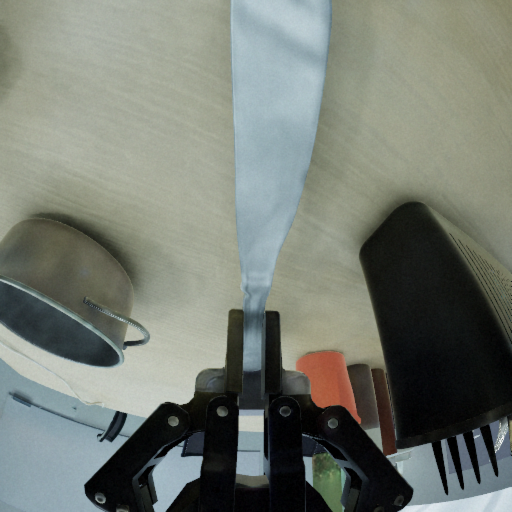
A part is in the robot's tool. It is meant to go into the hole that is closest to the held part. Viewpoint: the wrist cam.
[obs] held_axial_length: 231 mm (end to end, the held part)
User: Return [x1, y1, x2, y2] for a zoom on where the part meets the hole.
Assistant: [190, 300, 290, 400]
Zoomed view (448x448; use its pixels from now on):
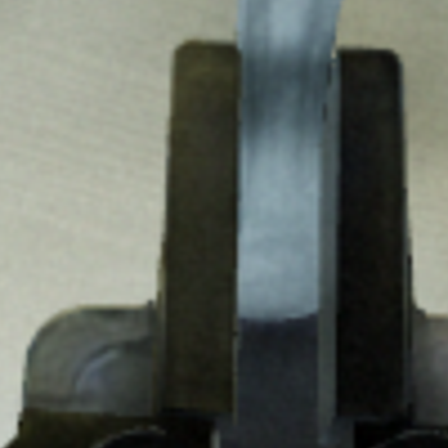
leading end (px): [266, 314]
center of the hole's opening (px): [296, 323]
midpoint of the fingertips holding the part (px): [286, 78]
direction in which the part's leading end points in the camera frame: [-0.05, 0.67, 0.74]
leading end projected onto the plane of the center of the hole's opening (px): [265, 318]
